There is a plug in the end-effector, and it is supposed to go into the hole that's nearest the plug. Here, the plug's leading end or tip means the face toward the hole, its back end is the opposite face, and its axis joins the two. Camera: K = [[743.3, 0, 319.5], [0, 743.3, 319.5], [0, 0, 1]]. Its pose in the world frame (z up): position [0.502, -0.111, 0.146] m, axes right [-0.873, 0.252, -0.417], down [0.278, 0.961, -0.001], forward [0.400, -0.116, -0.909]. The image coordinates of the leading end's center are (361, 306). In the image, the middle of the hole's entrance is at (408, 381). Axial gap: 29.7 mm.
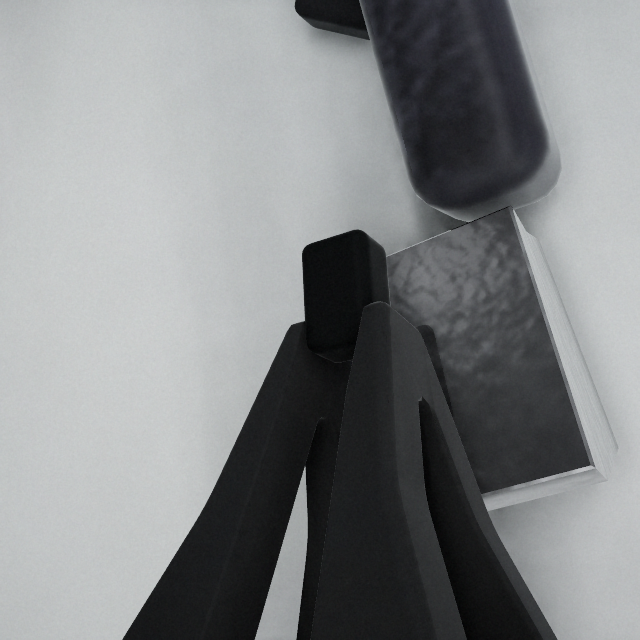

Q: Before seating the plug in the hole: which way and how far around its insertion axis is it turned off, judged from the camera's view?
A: clockwise 8°
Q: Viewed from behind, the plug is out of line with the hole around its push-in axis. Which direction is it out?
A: Clockwise
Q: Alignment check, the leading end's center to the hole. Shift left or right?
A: left
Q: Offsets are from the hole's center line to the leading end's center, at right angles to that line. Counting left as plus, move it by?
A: 4 mm
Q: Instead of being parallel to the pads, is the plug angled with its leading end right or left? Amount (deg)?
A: 0 degrees
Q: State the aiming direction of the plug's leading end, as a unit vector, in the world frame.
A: [-0.04, 0.30, -0.95]
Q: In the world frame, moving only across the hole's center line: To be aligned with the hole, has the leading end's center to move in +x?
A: yes
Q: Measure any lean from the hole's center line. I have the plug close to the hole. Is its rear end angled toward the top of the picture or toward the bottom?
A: Bottom
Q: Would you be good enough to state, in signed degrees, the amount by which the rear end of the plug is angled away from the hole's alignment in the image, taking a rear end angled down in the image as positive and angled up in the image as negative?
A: +4°
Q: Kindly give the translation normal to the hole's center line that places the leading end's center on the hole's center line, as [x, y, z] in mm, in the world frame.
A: [4.3, 3.1, 1.2]
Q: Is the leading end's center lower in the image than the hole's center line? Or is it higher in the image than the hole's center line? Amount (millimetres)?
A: 4 mm higher
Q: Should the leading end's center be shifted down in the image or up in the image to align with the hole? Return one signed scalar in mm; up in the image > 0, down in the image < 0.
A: -4
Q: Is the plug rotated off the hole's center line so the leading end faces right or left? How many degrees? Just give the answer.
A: 2 degrees right
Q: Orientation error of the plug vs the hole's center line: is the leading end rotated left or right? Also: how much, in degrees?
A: 2 degrees right
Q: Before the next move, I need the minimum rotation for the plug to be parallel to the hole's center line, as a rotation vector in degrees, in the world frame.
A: [4, -2, -1]
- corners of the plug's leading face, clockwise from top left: (327, 263), (388, 246), (398, 352), (333, 366)
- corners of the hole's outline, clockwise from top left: (366, 345), (431, 321), (455, 422), (384, 443)
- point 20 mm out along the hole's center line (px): (365, 349)
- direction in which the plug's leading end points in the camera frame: [0.51, 0.28, 0.82]
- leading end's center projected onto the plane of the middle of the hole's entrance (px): (426, 360)
